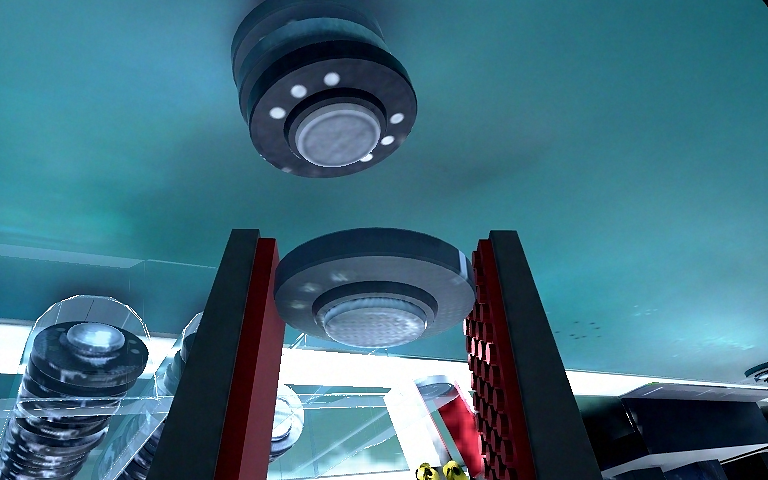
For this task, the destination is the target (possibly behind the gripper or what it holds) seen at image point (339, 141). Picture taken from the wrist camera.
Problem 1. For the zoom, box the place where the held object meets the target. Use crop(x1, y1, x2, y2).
crop(200, 50, 520, 370)
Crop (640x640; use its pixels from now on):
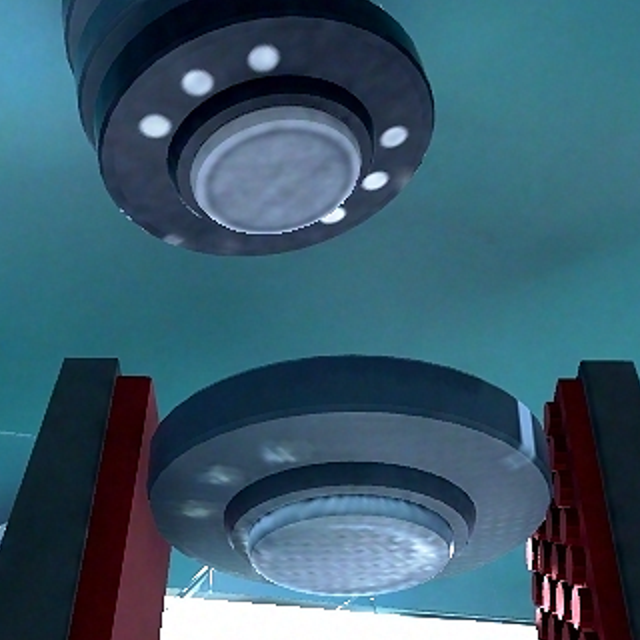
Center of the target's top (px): (279, 182)
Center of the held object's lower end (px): (349, 462)
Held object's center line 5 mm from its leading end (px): (349, 511)
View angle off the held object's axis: 62°
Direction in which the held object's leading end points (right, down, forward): [-0.02, -0.84, 0.54]
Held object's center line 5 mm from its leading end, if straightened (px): (361, 510)
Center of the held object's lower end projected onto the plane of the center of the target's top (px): (283, 194)
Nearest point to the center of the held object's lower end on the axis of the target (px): (346, 452)

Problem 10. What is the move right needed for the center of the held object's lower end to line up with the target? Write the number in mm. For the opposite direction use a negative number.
0

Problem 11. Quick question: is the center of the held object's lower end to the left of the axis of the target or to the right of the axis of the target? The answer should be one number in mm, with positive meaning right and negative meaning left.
0

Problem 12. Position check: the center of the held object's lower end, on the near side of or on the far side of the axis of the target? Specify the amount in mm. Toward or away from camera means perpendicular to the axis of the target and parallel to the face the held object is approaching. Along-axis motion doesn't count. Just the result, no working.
2 mm to the far side

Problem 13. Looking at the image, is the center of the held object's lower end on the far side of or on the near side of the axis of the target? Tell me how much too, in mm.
2 mm to the far side

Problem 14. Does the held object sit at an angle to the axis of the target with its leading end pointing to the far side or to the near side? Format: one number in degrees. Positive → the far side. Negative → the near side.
2

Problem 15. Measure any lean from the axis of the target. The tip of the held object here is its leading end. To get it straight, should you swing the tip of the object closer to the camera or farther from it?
closer

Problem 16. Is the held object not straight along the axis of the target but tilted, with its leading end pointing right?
Yes

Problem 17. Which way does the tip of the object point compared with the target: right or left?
Right
